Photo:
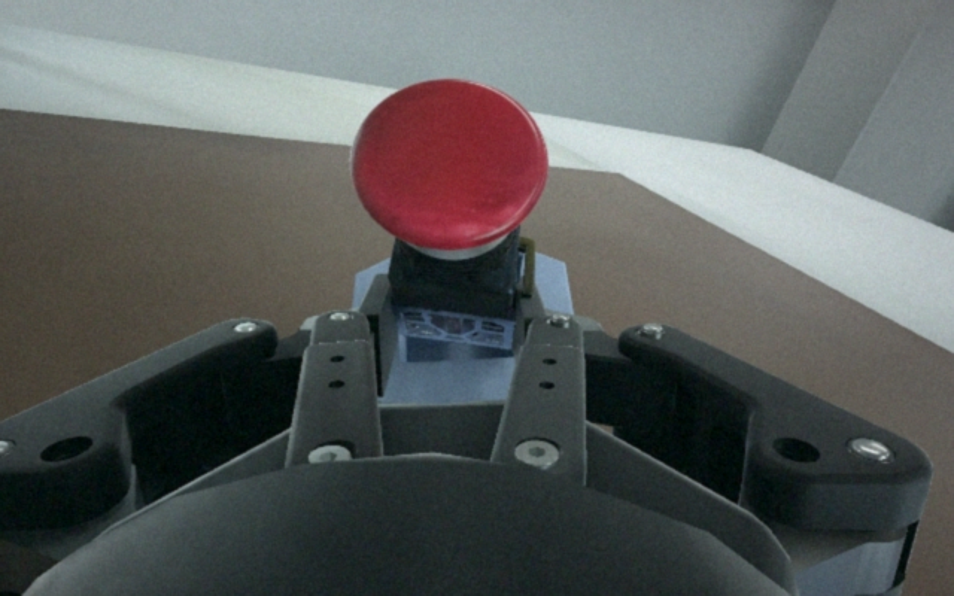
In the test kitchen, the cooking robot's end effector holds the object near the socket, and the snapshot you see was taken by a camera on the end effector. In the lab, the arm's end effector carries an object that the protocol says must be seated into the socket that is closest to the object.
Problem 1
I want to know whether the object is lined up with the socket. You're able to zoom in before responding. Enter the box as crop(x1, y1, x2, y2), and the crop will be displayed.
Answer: crop(220, 0, 740, 520)
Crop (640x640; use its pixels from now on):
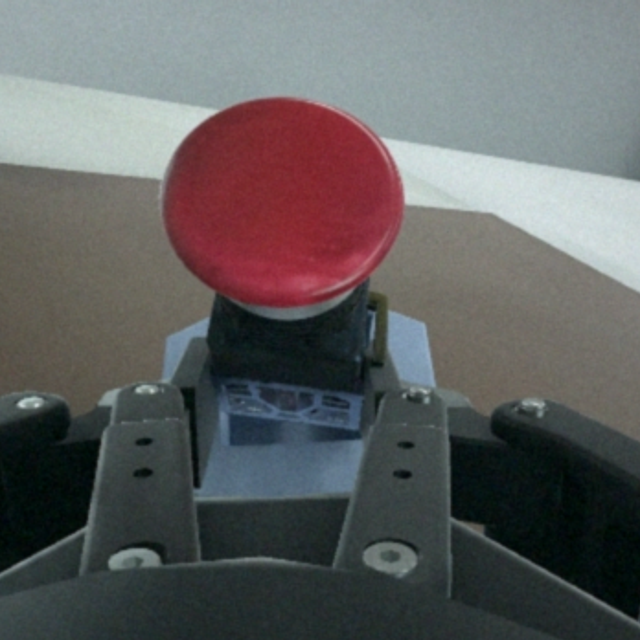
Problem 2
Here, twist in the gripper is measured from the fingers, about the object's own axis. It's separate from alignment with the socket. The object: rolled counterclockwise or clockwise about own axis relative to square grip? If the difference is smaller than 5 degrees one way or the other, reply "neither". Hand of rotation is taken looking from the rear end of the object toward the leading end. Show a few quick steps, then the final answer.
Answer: Across its leading end, its midline runs from [229, 373] to [364, 391]
Square in the fingers, that would run from [227, 384] to [364, 380]
So it's rolled about 10° clockwise
Answer: clockwise
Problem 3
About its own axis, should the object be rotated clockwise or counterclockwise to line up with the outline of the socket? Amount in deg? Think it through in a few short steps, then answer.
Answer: Across its leading end, its midline runs from [229, 373] to [364, 391]
Matched to the socket, that would run from [227, 386] to [364, 378]
So it's rolled about 11° clockwise
Answer: 11 degrees counterclockwise
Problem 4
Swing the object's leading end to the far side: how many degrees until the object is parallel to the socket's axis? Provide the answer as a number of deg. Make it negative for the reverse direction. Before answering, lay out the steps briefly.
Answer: Leading end at [296, 382]
50 mm back along its center line: [284, 279]
If it were straight, that would be at [281, 243]
The difference has a component of 32.6 px to the near side
At about 3.72 px/mm, that's 32.6 / 3.72 = 8.8 mm
Its rear end leans asin(8.8 / 50) = 10° that way, so its leading end points to the far side
Answer: -10
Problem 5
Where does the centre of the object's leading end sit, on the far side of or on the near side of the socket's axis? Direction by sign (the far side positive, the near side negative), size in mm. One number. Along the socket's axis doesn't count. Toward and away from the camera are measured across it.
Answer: +0.2
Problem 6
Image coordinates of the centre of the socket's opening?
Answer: [297, 392]
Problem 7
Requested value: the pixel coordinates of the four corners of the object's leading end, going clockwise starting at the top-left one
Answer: [237, 335], [369, 351], [358, 432], [220, 413]
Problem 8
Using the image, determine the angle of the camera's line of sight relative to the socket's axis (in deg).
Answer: 33
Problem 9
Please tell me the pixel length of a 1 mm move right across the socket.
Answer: 3.8
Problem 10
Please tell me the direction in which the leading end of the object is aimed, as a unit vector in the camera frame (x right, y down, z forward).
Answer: [0.02, 0.42, 0.91]
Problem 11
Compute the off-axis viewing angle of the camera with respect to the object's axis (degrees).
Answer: 24
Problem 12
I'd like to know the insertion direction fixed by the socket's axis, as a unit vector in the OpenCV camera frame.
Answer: [0.03, 0.57, 0.82]
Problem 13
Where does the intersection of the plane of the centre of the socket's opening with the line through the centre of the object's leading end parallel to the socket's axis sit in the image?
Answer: [297, 391]
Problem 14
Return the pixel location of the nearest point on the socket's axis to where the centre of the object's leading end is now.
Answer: [296, 383]
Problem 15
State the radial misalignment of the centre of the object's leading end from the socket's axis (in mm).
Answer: 0.2
